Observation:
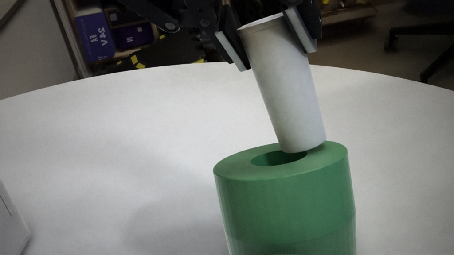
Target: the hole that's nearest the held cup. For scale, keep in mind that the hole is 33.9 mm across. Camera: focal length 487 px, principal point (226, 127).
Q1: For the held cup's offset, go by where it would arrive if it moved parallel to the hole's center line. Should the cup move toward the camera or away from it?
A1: toward
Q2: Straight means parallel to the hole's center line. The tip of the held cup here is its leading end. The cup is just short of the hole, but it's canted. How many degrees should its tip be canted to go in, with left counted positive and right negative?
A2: +8°
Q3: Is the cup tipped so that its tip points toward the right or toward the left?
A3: Its tip points toward the right.
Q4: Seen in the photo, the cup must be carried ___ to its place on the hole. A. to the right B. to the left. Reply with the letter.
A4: B
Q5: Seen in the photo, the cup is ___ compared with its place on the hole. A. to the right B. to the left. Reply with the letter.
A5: A
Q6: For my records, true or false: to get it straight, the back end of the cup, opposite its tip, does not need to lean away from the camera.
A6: False
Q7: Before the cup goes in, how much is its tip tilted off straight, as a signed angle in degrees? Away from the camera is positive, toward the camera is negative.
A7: +5°
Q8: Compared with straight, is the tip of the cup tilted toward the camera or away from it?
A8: The tip is tilted 5° away from the camera.
